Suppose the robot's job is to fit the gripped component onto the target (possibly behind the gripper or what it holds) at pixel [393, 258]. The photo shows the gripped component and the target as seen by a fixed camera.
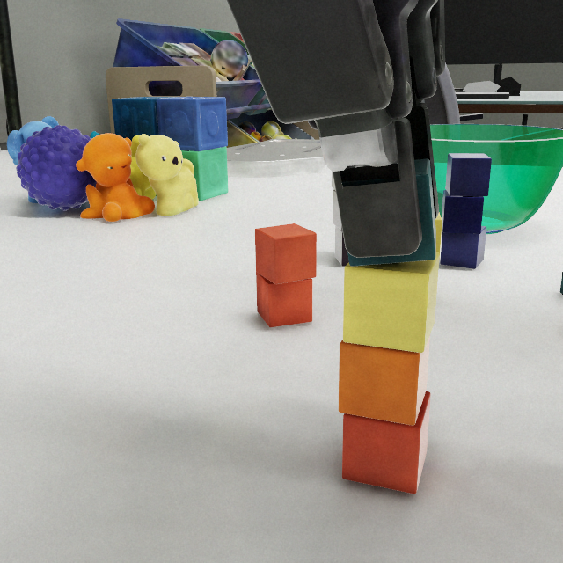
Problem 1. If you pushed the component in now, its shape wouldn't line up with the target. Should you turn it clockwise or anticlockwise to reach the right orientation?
Turn it clockwise.
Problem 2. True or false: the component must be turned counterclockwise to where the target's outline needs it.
False
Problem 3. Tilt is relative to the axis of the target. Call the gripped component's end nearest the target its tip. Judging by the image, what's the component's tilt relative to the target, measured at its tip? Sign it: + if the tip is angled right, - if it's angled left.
8.2°
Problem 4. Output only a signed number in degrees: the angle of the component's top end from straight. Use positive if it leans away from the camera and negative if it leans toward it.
-2.8
